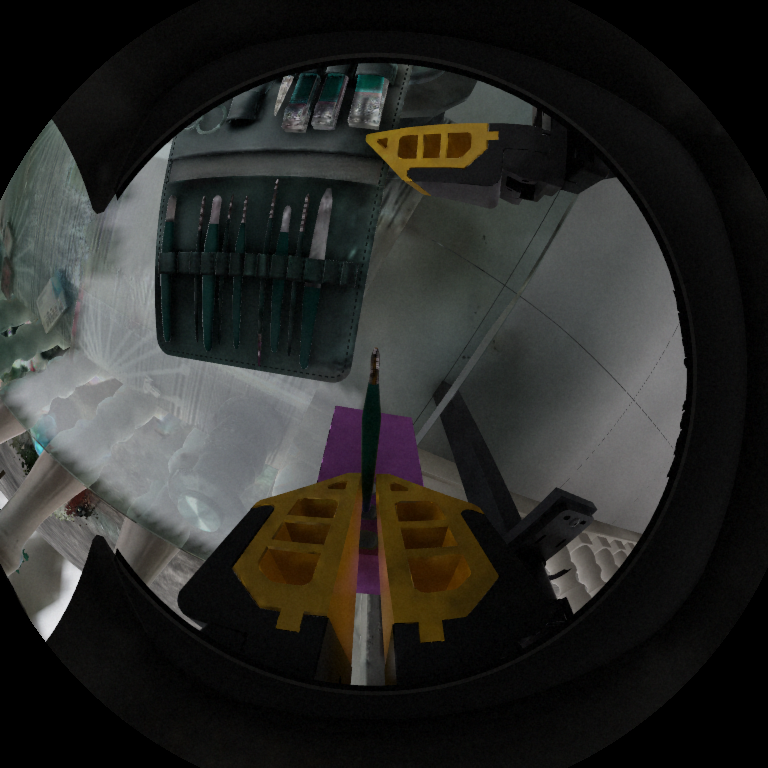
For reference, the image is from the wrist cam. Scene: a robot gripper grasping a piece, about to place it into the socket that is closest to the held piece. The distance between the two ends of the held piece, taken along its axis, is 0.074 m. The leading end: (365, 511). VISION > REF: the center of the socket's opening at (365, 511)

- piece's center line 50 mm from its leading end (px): (371, 426)
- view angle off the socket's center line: 40°
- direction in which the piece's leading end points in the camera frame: [-0.08, 0.78, 0.63]
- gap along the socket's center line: 2.2 mm
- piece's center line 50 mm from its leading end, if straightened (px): (392, 402)
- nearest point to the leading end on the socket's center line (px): (366, 507)
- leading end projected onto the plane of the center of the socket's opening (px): (365, 514)
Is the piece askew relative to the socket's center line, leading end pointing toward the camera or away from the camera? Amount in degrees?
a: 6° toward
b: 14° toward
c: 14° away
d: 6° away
c
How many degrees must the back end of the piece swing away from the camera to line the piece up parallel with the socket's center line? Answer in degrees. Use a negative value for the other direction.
14
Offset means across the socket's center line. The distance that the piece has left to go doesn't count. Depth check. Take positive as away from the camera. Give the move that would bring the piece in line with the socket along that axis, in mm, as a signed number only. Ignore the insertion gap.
+1.9
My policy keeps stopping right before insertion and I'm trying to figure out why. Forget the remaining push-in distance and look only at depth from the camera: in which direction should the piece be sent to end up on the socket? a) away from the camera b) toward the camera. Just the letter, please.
a
